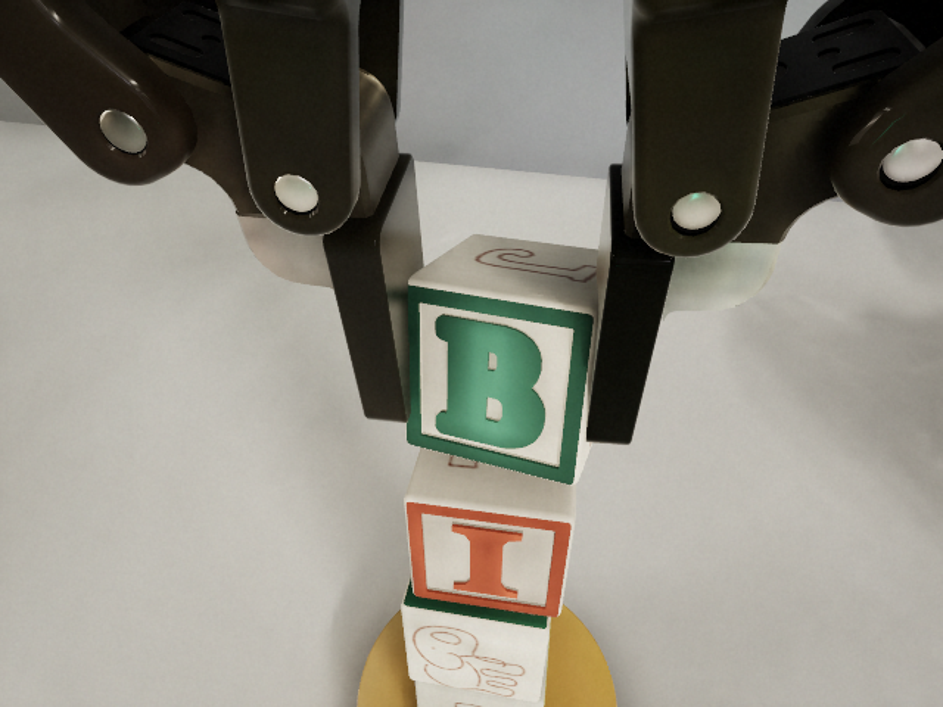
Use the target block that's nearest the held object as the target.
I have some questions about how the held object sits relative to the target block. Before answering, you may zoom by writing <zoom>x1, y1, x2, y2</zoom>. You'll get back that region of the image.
<zoom>260, 210, 620, 570</zoom>
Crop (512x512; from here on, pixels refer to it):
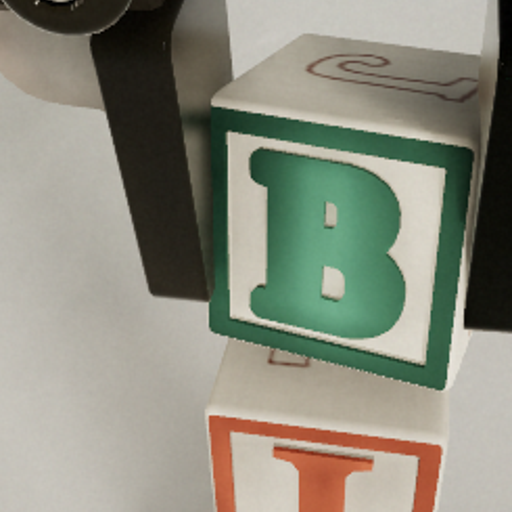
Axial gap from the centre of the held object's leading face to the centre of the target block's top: 6.8 mm
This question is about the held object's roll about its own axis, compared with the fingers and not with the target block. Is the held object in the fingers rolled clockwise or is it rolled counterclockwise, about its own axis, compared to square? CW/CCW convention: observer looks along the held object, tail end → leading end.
Clockwise
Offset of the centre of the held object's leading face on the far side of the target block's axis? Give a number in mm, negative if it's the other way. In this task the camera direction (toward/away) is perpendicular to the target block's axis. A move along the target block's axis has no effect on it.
0.3
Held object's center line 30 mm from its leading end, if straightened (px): (372, 97)
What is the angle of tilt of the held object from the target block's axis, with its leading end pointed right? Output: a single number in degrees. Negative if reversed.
-1
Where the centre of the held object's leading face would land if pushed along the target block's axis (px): (358, 337)
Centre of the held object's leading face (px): (361, 300)
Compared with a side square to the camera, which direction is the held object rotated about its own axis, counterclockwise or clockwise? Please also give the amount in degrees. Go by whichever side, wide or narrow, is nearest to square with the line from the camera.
Clockwise, 16 deg
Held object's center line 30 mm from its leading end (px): (375, 78)
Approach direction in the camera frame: [0.00, 0.81, 0.59]
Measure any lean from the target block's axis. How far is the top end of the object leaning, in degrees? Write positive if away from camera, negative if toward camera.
+10°
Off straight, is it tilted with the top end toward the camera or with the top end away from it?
Top away
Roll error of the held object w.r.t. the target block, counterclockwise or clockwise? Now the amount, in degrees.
Clockwise, 12 deg
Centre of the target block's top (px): (339, 338)
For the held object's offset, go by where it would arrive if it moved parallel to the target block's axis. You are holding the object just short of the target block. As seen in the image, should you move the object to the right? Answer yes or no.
No
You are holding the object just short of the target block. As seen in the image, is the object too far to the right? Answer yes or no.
Yes
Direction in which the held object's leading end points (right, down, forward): [-0.02, 0.90, 0.44]
